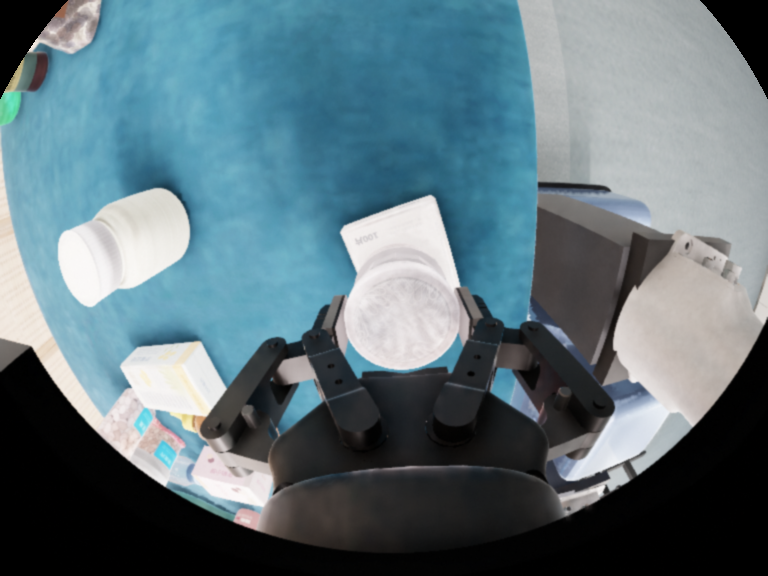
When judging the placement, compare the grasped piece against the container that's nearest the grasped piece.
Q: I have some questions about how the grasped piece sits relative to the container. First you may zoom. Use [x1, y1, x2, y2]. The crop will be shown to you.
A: [310, 190, 470, 350]
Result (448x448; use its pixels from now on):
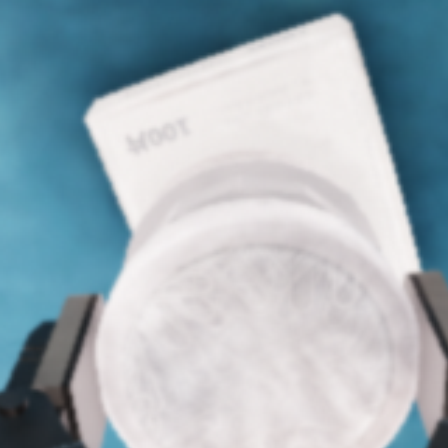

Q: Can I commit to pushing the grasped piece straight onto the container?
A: No. Swing the grasped piece's tail end 5° to the far side, pivoting on its leading end. Shift the grasped piece 2.7 mm to the far side. Then slide it straight on.

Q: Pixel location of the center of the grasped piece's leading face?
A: x=257, y=350

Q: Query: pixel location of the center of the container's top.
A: x=256, y=302

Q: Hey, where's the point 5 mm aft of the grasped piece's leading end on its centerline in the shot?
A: x=258, y=361

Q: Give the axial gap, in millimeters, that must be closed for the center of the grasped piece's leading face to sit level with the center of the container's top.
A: 25.5 mm

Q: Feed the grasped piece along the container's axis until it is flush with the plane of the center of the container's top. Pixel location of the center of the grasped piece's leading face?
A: x=252, y=292

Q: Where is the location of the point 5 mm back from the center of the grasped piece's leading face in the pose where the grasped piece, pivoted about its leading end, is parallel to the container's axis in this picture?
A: x=259, y=363
